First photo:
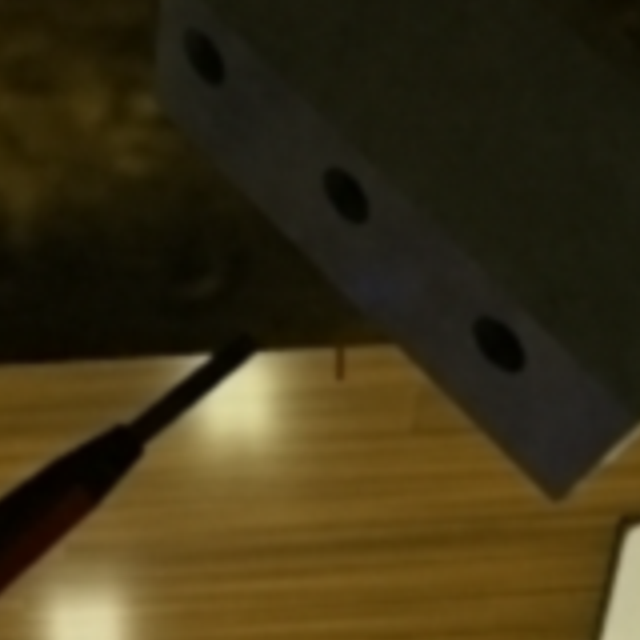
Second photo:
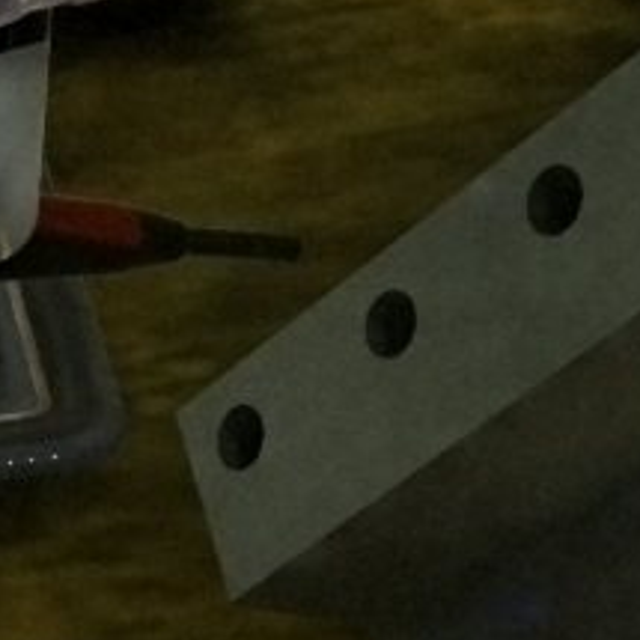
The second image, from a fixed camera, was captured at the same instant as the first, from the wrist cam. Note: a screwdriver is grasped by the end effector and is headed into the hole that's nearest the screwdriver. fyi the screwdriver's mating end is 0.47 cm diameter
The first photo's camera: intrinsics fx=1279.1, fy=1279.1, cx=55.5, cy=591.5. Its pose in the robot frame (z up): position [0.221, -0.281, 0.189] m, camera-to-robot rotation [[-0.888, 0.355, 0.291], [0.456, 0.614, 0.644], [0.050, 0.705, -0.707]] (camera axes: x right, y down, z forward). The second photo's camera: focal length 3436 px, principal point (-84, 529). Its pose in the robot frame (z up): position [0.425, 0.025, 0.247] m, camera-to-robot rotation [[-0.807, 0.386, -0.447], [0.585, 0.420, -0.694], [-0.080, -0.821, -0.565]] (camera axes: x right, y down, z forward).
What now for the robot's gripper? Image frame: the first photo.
Swing the screwdriver's rear end 7° to the near side, pivoting on its leading end. Move the screwdriver 6 mm toward the top of the picture and 3 mm to the far side. Then push it straight in.
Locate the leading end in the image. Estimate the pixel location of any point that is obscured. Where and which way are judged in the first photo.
(250, 341)
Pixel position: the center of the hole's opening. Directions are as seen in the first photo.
(345, 196)
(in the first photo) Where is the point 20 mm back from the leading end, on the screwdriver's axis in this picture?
(106, 460)
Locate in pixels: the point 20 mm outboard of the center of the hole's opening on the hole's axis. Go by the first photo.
(210, 300)
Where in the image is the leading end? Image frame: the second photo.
(290, 248)
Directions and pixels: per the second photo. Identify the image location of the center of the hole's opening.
(390, 324)
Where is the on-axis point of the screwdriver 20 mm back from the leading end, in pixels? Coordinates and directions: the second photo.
(147, 236)
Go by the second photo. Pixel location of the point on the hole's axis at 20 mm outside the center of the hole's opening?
(251, 293)
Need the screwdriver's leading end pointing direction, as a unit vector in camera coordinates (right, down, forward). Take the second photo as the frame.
[0.75, 0.00, 0.66]
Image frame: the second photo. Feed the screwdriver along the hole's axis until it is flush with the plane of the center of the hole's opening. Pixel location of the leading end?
(432, 281)
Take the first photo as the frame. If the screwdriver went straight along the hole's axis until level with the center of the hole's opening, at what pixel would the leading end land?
(390, 231)
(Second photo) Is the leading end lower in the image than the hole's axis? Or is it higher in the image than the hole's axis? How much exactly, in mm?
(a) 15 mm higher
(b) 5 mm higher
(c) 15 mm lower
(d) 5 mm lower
b
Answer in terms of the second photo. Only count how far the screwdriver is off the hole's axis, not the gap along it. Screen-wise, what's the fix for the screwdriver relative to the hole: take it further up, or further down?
Take it further down on the screen.
